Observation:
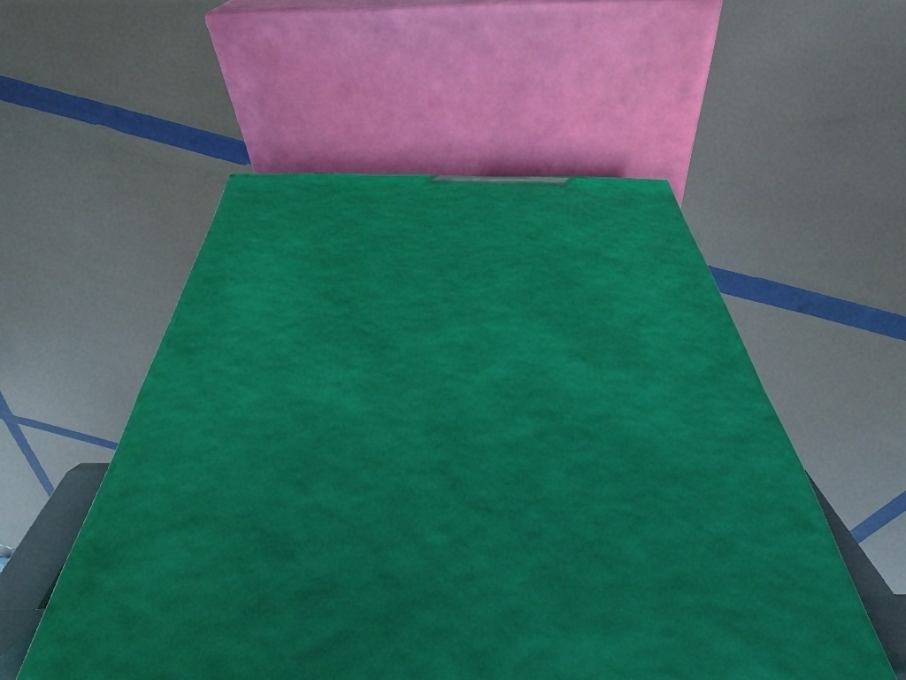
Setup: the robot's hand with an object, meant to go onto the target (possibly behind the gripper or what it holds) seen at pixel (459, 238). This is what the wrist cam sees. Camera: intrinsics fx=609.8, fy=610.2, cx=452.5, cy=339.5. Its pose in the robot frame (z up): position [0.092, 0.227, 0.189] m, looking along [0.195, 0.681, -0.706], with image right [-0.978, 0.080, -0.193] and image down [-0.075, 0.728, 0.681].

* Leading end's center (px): [447, 346]
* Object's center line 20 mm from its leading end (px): [454, 477]
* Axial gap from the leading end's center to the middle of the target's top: 13.7 mm
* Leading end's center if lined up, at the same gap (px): [439, 300]
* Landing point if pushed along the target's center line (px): [465, 283]
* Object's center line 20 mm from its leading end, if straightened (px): [411, 471]
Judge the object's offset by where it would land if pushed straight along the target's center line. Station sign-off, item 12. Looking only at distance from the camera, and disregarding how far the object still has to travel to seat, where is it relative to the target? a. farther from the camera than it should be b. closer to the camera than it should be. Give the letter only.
a
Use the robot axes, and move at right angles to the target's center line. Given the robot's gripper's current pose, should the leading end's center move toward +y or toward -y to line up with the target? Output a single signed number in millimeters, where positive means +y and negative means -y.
-7.9
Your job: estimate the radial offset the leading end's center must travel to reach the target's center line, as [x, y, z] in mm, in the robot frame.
[0.3, -7.9, 0.0]
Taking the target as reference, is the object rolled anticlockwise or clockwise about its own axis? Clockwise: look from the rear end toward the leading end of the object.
Clockwise
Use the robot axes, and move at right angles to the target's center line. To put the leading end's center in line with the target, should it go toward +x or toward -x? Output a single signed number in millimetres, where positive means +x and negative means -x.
+0.3
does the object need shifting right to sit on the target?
no
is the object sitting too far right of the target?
yes
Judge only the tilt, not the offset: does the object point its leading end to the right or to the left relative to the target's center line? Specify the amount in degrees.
14° left
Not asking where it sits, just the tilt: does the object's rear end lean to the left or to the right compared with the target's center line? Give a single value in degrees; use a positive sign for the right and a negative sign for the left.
+14
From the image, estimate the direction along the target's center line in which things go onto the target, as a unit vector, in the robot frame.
[0.00, 0.00, -1.00]
